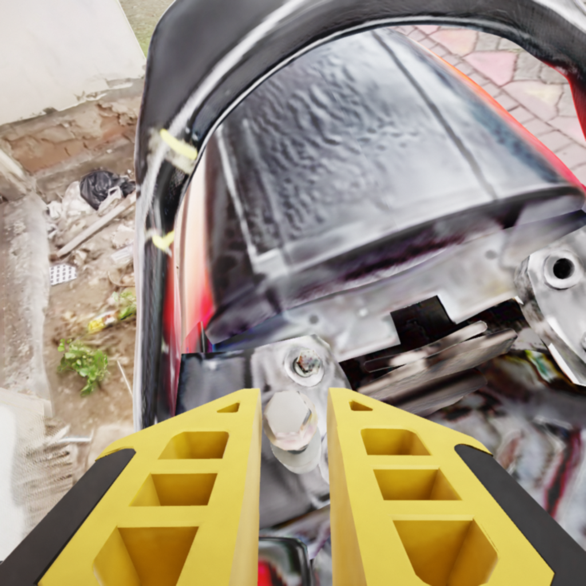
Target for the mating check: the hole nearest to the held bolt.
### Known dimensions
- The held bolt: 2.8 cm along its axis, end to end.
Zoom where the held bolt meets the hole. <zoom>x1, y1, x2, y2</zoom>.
<zoom>250, 400, 350, 500</zoom>
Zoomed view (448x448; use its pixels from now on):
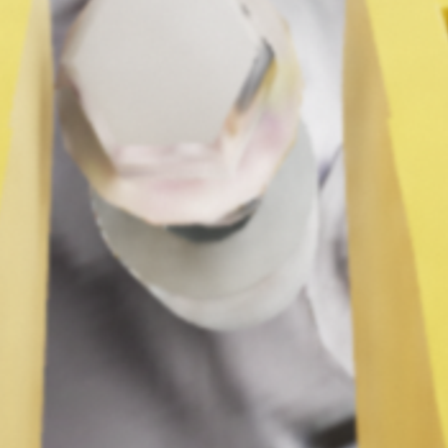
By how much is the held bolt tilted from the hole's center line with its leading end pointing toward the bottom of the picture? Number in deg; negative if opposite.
3.0
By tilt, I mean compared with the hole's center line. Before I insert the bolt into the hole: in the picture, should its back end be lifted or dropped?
Dropped
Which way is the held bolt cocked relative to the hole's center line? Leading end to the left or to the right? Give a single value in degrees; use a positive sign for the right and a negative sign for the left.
2.1
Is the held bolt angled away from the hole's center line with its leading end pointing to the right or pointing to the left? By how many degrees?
2.1° right
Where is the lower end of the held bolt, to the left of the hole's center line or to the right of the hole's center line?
Right
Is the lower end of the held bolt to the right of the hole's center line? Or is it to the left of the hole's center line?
Right
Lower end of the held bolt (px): (217, 170)
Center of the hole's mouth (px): (202, 172)
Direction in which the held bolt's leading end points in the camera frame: [0.10, 0.53, 0.84]
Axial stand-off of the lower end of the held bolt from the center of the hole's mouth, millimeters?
Unclear from nearly end-on: roughly 0 to 12 mm. A side view would help.
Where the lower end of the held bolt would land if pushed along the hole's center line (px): (218, 174)
